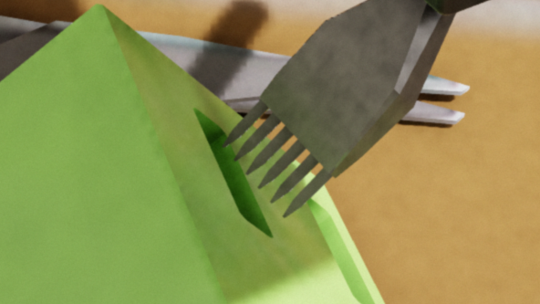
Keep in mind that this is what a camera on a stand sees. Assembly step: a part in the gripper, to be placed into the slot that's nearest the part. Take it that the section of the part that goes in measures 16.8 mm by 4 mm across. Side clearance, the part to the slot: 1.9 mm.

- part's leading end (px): (252, 181)
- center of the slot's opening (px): (232, 171)
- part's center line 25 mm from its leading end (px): (390, 40)
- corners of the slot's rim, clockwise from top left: (191, 104), (223, 129), (275, 241), (241, 216)
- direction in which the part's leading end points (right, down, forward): [-0.69, 0.72, 0.12]
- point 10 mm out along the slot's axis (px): (293, 125)
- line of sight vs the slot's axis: 75 deg
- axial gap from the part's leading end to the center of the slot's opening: 1.5 mm
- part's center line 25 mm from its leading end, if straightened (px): (409, 63)
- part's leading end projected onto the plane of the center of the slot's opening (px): (243, 188)
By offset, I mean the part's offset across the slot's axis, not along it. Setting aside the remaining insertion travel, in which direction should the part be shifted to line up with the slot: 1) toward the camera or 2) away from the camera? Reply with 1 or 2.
2
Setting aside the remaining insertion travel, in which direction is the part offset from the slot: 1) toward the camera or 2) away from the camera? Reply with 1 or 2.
1
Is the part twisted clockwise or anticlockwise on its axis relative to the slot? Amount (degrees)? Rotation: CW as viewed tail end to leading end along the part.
anticlockwise, 6 deg
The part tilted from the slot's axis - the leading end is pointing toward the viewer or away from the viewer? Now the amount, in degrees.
toward, 8 deg
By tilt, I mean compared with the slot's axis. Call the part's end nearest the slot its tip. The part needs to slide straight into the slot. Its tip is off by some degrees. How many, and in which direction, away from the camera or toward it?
8 degrees, toward the camera.
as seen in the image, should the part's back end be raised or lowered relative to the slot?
it should be lowered.
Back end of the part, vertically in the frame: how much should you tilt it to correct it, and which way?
9°, down
